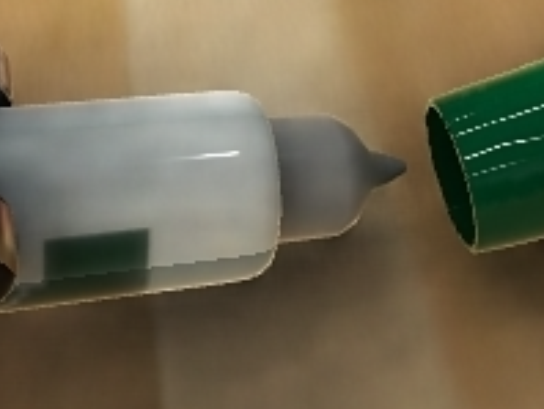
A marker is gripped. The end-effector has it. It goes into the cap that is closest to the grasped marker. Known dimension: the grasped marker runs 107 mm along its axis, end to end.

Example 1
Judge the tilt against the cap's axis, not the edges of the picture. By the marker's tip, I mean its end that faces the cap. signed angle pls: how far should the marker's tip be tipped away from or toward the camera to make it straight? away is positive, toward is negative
-12°
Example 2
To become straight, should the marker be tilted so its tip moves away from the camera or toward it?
It should be tilted so its tip moves toward the camera.
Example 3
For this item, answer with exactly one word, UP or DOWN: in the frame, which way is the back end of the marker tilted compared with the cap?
UP
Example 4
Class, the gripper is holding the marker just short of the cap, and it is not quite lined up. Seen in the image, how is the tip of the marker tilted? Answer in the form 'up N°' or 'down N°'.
down 9°
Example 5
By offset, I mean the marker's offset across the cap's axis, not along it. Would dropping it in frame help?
Yes
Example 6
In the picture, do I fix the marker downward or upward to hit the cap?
Fix it downward in the picture.
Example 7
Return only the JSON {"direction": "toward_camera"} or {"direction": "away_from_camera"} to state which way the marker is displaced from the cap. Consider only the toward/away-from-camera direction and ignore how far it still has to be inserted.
{"direction": "away_from_camera"}
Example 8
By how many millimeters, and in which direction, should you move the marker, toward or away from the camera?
4 mm toward the camera
